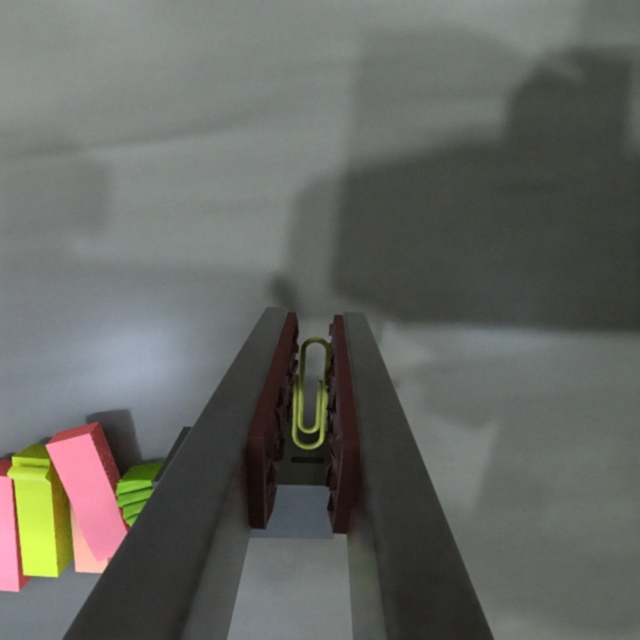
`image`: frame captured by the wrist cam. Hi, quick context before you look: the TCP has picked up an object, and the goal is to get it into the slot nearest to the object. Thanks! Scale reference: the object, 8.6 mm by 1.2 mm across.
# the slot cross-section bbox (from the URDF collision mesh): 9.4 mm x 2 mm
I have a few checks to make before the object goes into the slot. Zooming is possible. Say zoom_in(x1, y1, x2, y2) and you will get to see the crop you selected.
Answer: zoom_in(240, 340, 380, 480)
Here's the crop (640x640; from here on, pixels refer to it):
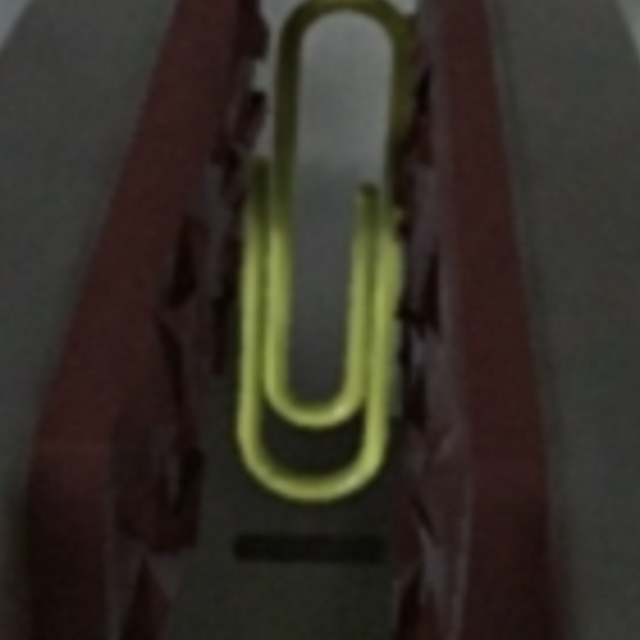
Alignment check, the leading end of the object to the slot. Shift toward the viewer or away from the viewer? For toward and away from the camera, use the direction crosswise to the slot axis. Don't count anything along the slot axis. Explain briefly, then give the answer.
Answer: Leading end at (309, 496), slot at (310, 548)
Gap along the axis ≈ 2.1 mm
Pushed straight in, it lands at (307, 522)
Its miss has a component of 25.7 px away from the viewer
Scale that way ≈ 14.05 px/mm
Offset = 25.7 / 14.05 = 1.8 mm
=> toward
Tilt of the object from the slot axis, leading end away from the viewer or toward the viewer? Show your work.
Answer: Leading end at (309, 496)
30 mm back along its center line: (335, 40)
If it were straight, that would be at (336, 58)
The difference has a component of 19.6 px away from the viewer
At about 9.72 px/mm, that's 19.6 / 9.72 = 2.0 mm
Its rear end leans asin(2.0 / 30) = 4° that way, so its leading end points toward the viewer
=> toward
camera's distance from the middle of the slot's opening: 8.6 cm
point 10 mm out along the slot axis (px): (319, 419)
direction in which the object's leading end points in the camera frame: [-0.06, 0.94, 0.34]
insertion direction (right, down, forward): [-0.06, 0.92, 0.40]
